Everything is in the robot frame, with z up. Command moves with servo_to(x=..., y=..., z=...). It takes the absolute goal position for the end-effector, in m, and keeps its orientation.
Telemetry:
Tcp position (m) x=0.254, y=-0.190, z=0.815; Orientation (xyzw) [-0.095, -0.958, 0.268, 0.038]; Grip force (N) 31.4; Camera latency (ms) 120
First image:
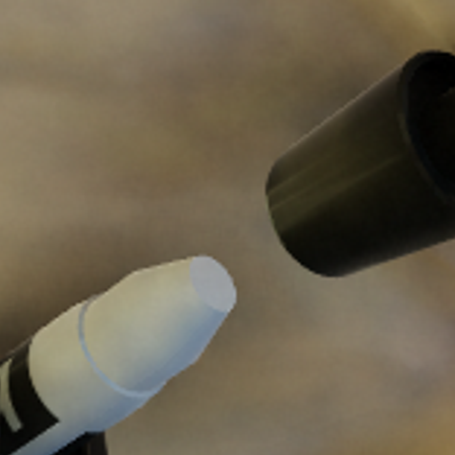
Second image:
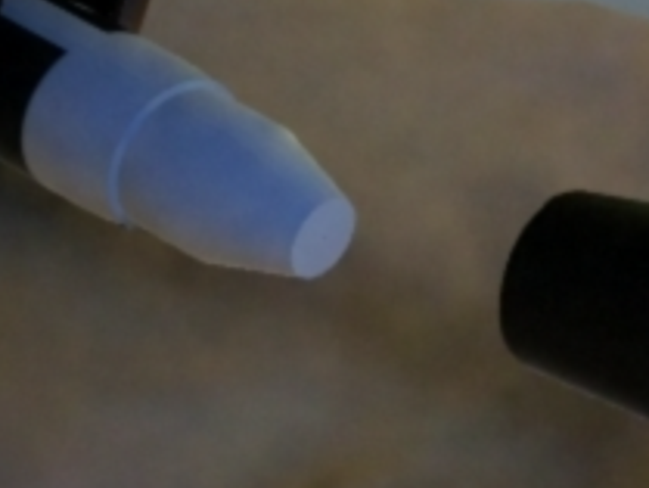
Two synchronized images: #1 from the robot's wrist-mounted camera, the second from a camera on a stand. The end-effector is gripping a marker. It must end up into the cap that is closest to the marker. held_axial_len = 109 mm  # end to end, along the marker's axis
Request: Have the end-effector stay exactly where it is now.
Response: servo_to(x=0.254, y=-0.190, z=0.815)
